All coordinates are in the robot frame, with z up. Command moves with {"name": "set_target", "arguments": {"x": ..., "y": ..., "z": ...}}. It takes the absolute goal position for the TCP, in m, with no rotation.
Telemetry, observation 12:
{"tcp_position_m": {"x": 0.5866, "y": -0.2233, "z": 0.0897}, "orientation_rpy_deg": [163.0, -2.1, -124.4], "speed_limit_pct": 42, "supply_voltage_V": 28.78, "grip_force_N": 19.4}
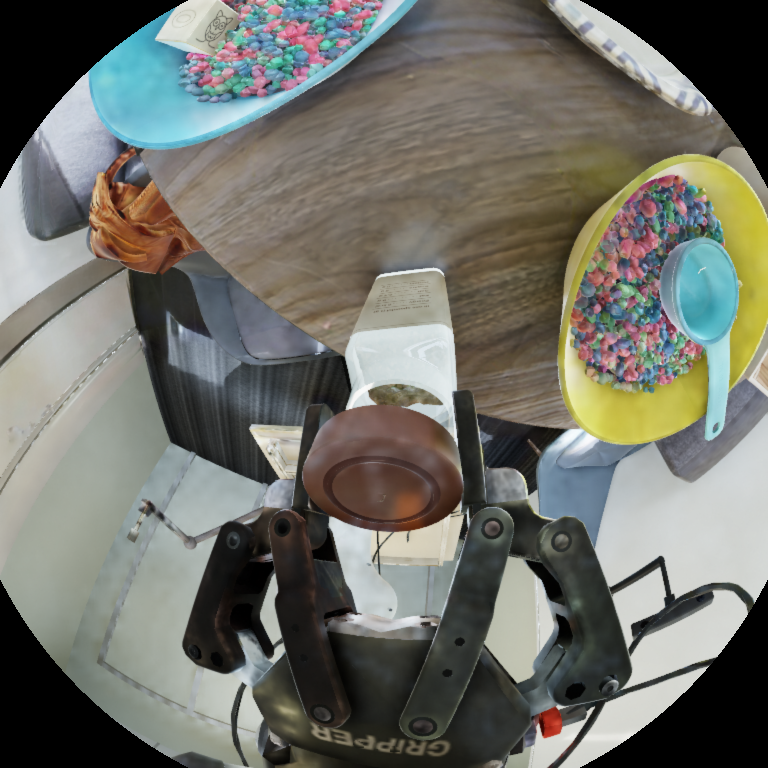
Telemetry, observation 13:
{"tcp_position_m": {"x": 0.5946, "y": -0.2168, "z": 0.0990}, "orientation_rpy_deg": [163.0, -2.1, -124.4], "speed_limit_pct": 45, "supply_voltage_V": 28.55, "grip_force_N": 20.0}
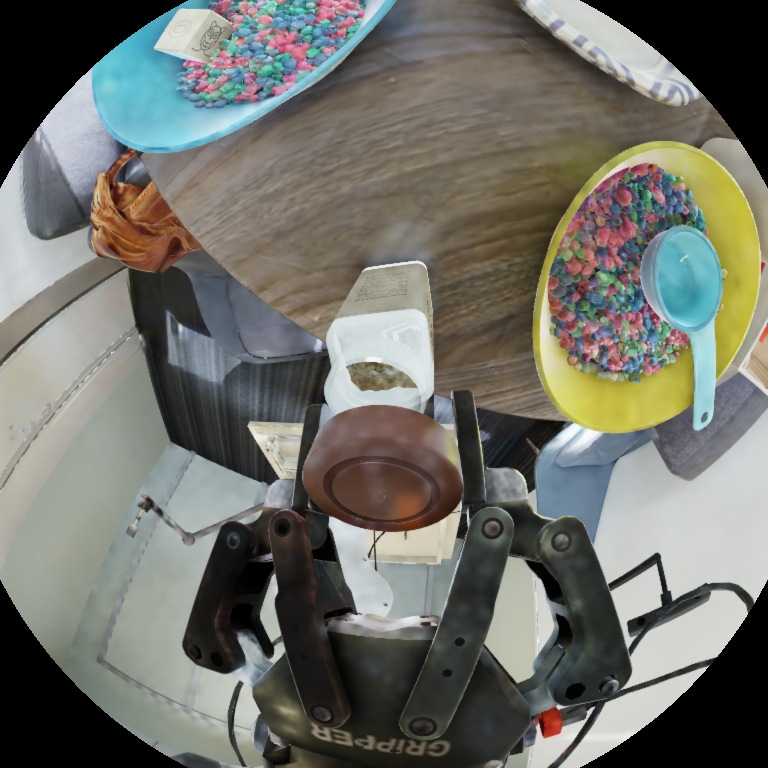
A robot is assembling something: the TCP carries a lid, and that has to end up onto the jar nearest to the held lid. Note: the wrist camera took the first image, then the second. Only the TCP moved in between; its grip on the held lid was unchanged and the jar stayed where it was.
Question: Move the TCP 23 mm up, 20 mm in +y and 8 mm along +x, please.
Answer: {"name": "set_target", "arguments": {"x": 0.6026, "y": -0.1968, "z": 0.1220}}
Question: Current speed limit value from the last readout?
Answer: 45%
